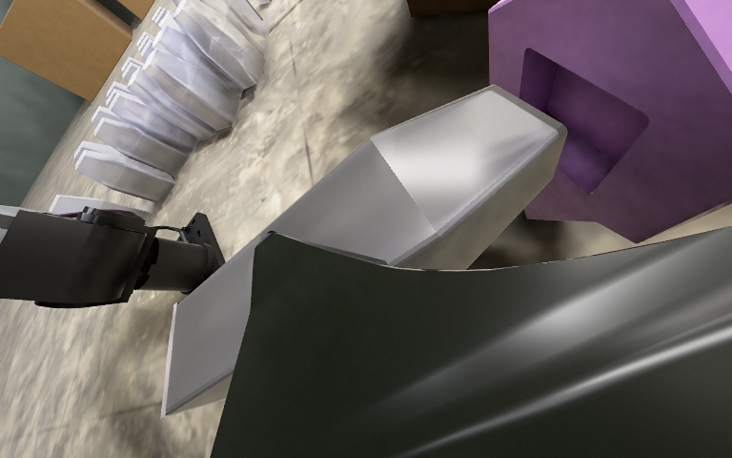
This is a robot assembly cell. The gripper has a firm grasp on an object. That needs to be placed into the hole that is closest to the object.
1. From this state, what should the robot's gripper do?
Swing the object's rear end 4° toward the top of the picture, pivoting on its leading end. Shift the object 5 mm toward the bottom of the picture. Then push it straight in.

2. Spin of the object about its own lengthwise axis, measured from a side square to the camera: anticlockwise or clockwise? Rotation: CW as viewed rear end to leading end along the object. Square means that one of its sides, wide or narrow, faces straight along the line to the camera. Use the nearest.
Anticlockwise
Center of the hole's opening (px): (559,126)
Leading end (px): (523,133)
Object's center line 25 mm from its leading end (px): (459,178)
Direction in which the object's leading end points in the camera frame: [0.78, -0.57, -0.27]
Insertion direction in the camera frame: [0.82, -0.50, -0.29]

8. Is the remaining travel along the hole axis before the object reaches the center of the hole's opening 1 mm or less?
No
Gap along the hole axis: 10 mm
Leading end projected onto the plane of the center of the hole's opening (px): (552,115)
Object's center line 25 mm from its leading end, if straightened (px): (457,174)
